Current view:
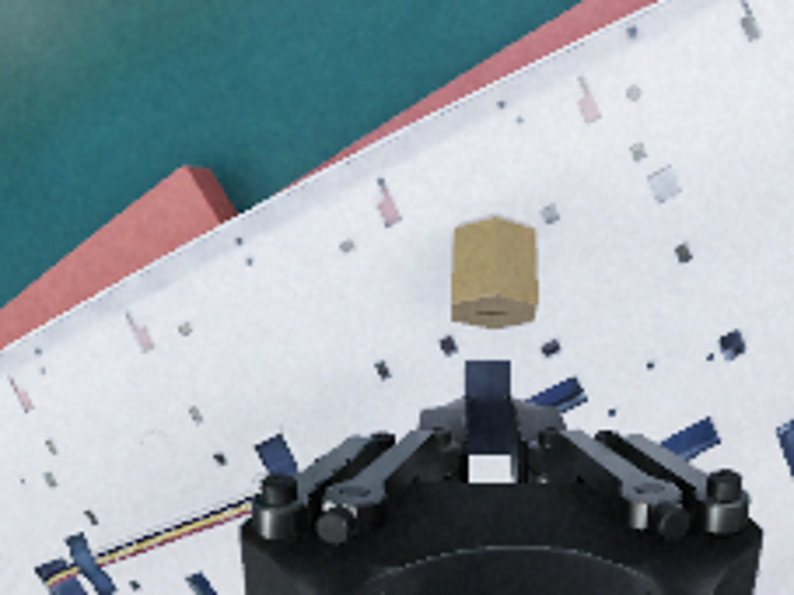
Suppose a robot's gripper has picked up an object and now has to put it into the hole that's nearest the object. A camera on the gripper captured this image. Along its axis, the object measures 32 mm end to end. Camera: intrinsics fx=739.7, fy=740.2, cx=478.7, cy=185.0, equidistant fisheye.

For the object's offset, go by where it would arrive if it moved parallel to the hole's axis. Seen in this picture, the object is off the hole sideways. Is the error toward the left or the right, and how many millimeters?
Toward the left, 2.0 mm
